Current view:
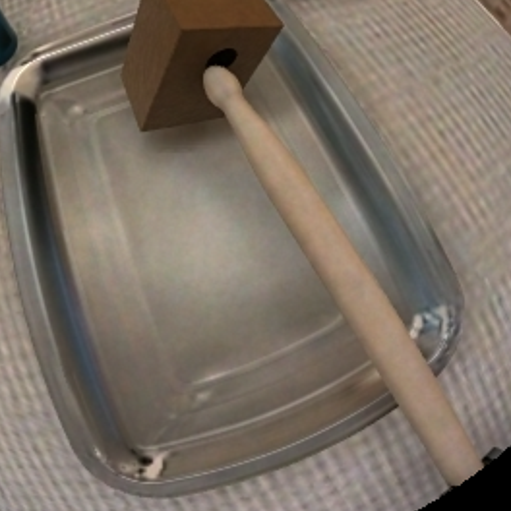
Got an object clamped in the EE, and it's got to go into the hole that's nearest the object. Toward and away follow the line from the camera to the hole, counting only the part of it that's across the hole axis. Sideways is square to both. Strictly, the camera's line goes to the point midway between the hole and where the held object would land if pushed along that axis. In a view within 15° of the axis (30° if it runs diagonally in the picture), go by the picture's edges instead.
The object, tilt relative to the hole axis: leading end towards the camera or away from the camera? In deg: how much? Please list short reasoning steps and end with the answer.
If it were straight, the object would be seen about 59° from end-on
It's seen about 61° from end-on
Its back end leans 61 - 59 = 2° away from the camera, so its leading end points towards the camera
Final answer: towards, 2°
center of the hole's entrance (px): (221, 60)
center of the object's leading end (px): (209, 69)
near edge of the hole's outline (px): (217, 51)
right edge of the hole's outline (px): (237, 52)
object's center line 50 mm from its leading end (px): (278, 171)
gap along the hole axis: 1.7 mm
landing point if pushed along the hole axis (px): (208, 66)
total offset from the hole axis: 6.3 mm
